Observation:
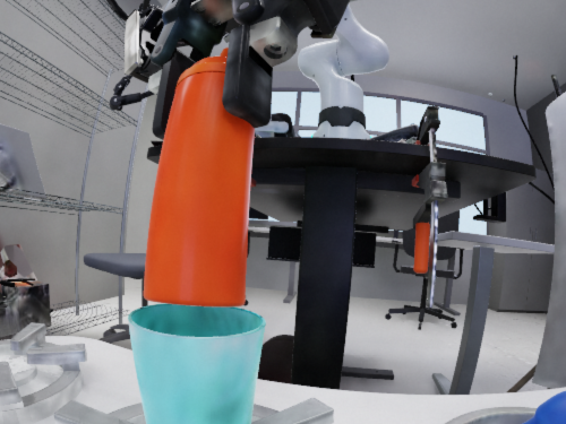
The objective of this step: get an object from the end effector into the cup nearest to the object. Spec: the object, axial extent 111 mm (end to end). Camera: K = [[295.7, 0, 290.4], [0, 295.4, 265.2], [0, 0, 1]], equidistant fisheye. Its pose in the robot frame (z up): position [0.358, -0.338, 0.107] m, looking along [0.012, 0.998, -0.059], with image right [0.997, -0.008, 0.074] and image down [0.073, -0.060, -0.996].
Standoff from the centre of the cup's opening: 4.8 mm
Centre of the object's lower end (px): (194, 303)
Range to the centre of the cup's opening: 10.6 cm
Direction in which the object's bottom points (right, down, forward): [-0.05, 0.99, -0.10]
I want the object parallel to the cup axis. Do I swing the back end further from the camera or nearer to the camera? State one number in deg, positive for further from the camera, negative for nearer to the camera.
-9
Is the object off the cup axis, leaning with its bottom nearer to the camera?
Yes
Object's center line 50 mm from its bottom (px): (207, 167)
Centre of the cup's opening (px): (196, 316)
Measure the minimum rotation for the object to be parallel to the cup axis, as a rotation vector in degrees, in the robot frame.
[9, 1, 0]
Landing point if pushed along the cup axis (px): (193, 316)
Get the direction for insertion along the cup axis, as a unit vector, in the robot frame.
[0.00, 0.00, -1.00]
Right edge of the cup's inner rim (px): (261, 318)
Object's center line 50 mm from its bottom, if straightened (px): (204, 160)
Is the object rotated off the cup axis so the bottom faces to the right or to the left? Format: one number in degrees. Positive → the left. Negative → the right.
1
